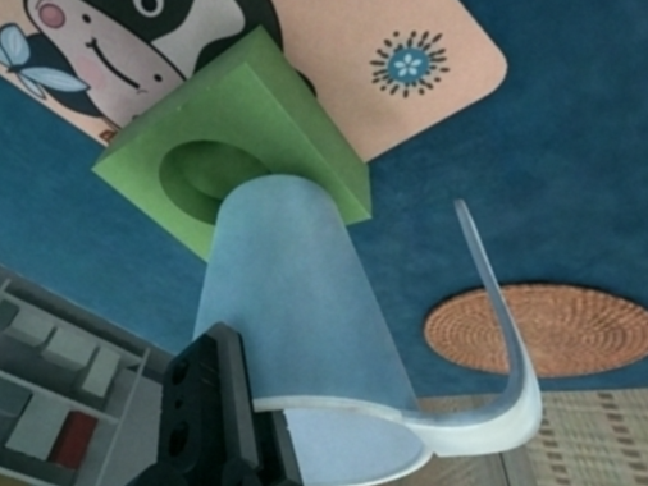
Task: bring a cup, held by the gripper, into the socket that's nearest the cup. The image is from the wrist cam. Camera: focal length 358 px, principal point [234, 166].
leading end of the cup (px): [276, 217]
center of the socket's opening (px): [217, 188]
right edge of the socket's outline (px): [278, 204]
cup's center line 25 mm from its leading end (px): [280, 254]
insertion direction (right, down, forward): [0.22, -0.67, 0.71]
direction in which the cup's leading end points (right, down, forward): [0.03, -0.59, 0.81]
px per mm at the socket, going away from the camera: 1.2
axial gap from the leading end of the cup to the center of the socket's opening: 0.0071 m
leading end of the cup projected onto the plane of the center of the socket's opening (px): [278, 207]

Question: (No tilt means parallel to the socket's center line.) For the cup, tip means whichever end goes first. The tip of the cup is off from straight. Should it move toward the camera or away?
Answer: toward

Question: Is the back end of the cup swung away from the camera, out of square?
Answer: No

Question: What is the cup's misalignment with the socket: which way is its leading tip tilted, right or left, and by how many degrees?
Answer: Left, 10 degrees

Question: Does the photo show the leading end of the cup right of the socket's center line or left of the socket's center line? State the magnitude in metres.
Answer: right, 0.0347 m

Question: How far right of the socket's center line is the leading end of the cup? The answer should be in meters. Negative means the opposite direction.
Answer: 0.0347

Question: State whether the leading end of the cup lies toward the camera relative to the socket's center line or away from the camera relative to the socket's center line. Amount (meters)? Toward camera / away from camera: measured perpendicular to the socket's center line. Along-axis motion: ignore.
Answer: away, 0.0023 m
